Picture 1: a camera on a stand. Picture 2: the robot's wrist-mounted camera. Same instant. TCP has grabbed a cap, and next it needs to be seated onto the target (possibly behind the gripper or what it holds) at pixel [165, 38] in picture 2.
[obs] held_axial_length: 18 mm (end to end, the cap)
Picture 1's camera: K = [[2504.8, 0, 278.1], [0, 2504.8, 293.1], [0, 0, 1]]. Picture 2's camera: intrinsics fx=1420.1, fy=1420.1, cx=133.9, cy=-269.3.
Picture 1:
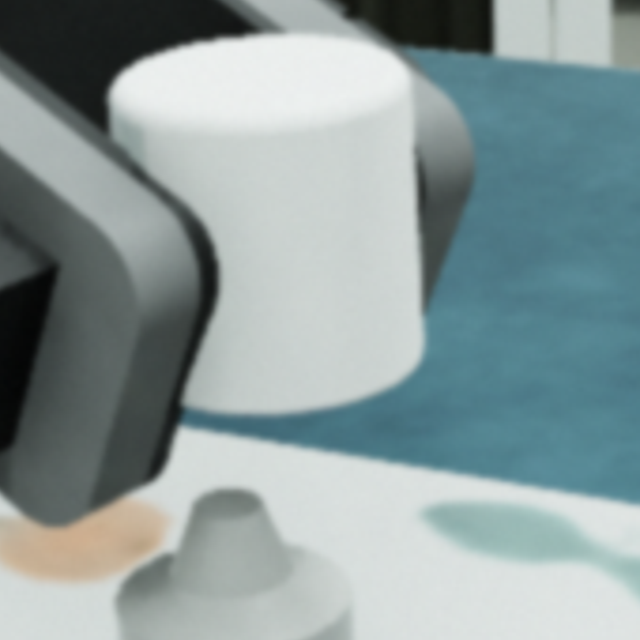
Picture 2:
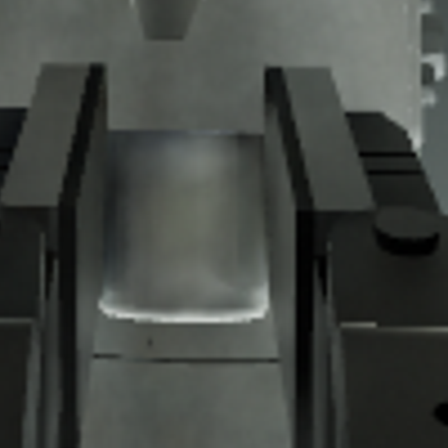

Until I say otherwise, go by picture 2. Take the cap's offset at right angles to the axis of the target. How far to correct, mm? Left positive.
2.1 mm
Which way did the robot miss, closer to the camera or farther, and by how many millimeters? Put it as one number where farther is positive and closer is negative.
+3.0 mm
